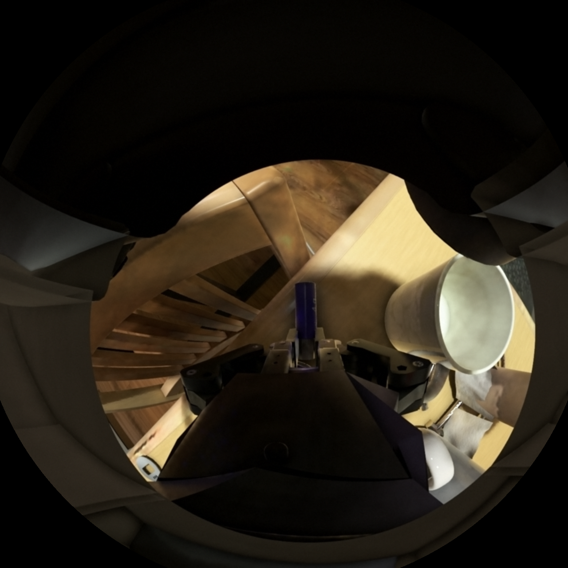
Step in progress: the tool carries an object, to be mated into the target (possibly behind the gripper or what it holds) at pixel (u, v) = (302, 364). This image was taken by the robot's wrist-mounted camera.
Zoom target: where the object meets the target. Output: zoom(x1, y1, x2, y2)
zoom(260, 300, 360, 400)
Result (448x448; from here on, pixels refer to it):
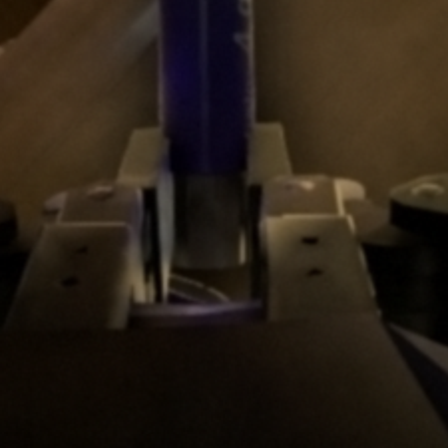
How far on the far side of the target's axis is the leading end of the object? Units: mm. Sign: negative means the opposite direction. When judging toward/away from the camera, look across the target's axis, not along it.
-5.6
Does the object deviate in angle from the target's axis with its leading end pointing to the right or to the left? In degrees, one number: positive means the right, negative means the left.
20.8
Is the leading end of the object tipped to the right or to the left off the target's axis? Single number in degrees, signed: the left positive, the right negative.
-20.8
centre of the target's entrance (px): (189, 289)
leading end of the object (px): (209, 263)
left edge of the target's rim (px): (153, 275)
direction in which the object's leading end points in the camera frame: [0.01, 0.98, -0.19]
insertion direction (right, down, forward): [-0.34, 0.93, -0.13]
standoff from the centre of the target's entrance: 7.3 mm
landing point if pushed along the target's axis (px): (196, 297)
